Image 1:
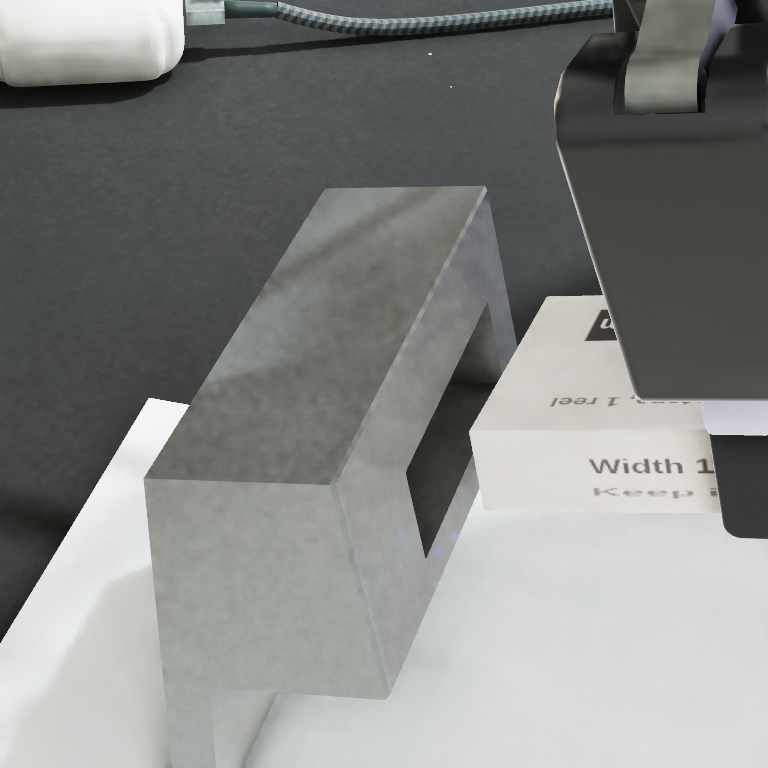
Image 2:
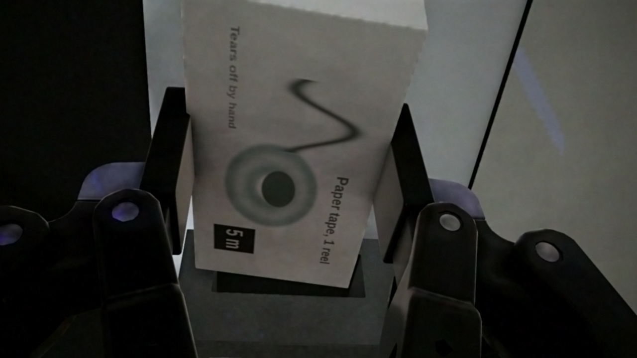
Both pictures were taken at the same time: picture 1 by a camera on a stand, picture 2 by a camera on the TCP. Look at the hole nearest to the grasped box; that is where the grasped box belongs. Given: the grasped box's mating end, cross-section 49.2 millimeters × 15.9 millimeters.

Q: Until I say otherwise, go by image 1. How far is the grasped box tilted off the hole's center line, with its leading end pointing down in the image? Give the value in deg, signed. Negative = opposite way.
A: 1
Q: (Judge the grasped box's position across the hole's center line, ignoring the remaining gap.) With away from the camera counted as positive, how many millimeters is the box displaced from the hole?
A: 3.6 mm
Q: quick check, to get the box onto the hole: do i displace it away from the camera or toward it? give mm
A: toward the camera, 3.6 mm
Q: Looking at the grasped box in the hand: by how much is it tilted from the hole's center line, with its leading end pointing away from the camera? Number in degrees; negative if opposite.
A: 1
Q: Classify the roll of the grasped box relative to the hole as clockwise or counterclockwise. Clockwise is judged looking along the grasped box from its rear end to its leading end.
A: Clockwise
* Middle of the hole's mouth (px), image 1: (457, 425)
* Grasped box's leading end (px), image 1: (515, 399)
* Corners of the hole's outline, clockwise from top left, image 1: (487, 300), (504, 383), (425, 559), (405, 472)
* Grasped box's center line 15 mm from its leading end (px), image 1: (597, 398)
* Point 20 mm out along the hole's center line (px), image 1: (567, 427)
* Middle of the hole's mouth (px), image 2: (290, 272)
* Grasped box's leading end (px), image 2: (275, 259)
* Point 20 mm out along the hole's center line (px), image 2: (296, 235)
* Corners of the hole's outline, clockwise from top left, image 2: (216, 247), (360, 254), (366, 298), (211, 292)
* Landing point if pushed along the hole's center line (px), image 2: (273, 275)
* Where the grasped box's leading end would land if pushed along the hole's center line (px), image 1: (464, 398)
